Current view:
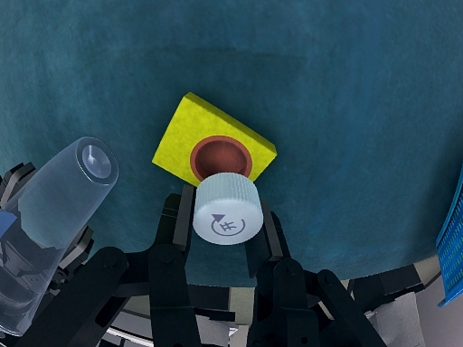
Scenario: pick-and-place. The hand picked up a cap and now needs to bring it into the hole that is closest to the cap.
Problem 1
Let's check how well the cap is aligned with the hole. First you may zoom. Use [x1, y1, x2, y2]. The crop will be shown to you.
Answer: [190, 120, 320, 250]
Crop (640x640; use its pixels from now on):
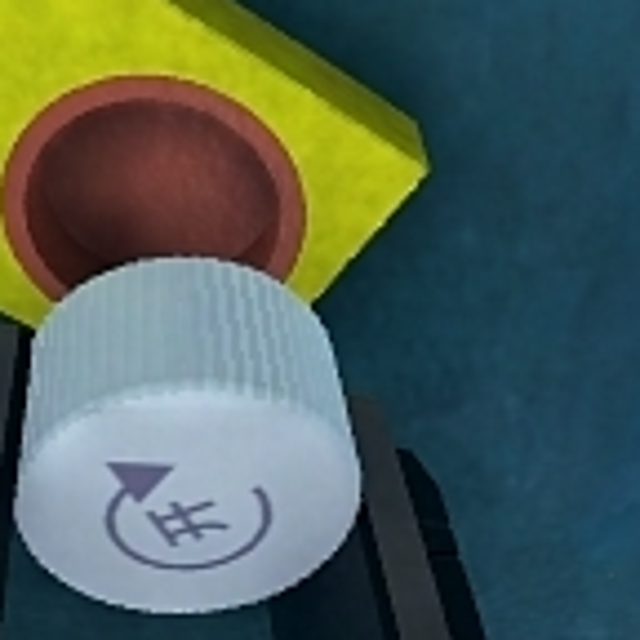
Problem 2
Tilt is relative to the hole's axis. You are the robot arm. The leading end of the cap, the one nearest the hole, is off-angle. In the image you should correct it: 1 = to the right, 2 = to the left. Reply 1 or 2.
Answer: 1
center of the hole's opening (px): [150, 217]
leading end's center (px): [179, 381]
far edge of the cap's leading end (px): [158, 485]
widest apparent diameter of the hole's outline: 258 px
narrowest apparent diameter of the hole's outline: 220 px
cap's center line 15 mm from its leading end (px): [186, 491]
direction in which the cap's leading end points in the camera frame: [-0.06, -0.57, 0.82]
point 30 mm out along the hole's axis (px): [117, 370]
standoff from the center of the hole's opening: 29.3 mm
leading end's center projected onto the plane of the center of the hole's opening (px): [200, 231]
